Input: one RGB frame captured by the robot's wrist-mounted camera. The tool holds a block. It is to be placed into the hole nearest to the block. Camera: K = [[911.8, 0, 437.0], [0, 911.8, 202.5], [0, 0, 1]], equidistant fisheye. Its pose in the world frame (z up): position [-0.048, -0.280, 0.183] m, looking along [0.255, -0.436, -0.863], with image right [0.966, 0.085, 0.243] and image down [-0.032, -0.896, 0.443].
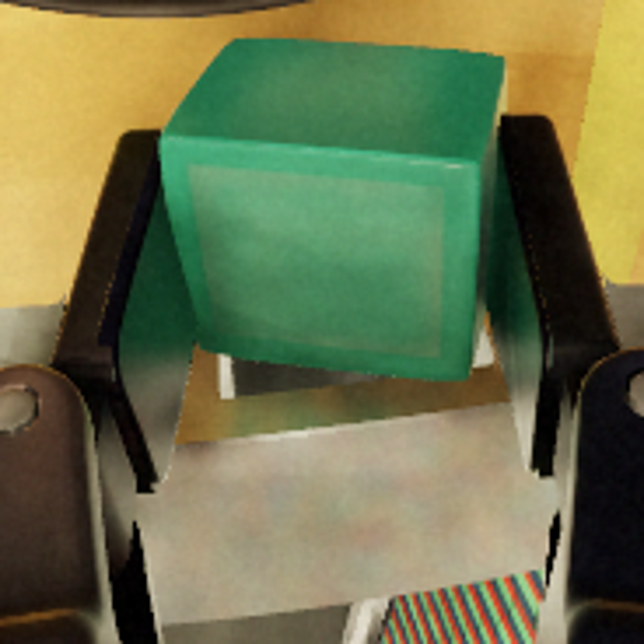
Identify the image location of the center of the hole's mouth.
(352, 326)

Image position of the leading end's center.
(352, 313)

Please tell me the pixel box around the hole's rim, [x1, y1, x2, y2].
[215, 265, 508, 398]

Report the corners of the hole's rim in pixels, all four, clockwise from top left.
(215, 292), (459, 265), (508, 362), (221, 398)

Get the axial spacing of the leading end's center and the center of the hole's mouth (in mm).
4.4

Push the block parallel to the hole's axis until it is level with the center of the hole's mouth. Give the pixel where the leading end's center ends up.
(353, 340)

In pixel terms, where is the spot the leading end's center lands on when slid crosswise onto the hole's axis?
(351, 299)

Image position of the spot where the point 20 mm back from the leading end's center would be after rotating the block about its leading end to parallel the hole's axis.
(346, 174)

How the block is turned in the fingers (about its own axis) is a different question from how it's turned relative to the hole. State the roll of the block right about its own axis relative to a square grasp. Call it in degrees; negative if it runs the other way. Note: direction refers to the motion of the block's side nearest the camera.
-10

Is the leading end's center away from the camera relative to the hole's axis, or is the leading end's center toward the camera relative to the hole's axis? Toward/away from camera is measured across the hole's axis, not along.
Toward

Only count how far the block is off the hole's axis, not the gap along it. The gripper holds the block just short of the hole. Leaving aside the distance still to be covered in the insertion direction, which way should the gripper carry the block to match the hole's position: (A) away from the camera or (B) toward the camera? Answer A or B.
A

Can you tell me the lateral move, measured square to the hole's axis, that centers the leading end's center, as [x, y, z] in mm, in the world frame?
[0.4, 0.0, -3.3]

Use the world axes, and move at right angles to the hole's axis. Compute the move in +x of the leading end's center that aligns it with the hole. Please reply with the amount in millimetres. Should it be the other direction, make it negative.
0.4

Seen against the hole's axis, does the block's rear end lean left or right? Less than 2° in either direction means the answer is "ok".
ok

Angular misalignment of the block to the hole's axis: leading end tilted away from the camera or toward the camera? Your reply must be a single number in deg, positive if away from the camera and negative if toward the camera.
10

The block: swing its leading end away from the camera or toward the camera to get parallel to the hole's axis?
Toward

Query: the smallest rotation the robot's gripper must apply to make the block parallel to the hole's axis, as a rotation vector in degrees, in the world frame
[-10, -1, -1]

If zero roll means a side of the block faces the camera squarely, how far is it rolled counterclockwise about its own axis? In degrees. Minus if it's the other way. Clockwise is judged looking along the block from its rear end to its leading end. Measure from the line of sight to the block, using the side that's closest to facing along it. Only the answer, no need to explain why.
-11

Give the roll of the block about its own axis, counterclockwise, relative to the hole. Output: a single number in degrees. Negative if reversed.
-19

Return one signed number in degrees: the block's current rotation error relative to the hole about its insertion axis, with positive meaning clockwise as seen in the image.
19
